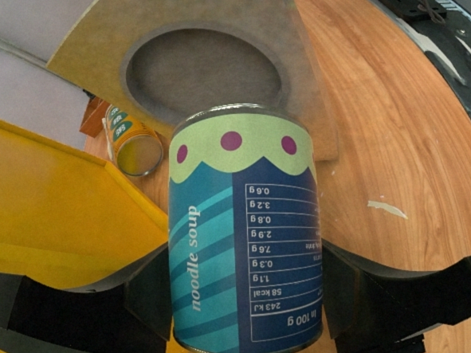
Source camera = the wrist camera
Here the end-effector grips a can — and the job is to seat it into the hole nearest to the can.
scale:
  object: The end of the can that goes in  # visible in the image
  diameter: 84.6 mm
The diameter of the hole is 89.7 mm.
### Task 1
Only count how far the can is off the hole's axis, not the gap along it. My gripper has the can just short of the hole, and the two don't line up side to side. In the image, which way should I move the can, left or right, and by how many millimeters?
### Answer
Left, 28.0 mm
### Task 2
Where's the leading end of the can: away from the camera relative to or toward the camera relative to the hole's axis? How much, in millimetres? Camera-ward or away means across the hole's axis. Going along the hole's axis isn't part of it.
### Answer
19.3 mm away
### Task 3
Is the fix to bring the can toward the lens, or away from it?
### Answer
Toward the lens, 19.3 mm.
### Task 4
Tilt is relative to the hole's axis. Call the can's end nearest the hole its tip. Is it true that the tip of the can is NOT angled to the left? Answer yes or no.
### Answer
no
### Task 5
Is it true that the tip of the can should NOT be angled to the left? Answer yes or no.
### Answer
yes
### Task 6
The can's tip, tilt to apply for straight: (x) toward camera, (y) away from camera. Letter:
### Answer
y
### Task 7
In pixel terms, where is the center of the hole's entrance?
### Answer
(201, 91)
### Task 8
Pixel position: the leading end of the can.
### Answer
(240, 141)
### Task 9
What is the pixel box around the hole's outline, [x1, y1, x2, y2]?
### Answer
[126, 28, 281, 130]
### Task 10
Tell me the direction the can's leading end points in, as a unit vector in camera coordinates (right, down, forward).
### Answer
[-0.04, -1.00, 0.07]
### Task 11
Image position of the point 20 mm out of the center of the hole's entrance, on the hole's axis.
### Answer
(194, 119)
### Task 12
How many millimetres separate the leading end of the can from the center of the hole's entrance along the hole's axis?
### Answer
18.8 mm
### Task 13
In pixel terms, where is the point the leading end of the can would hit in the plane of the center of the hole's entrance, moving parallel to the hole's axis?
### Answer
(243, 116)
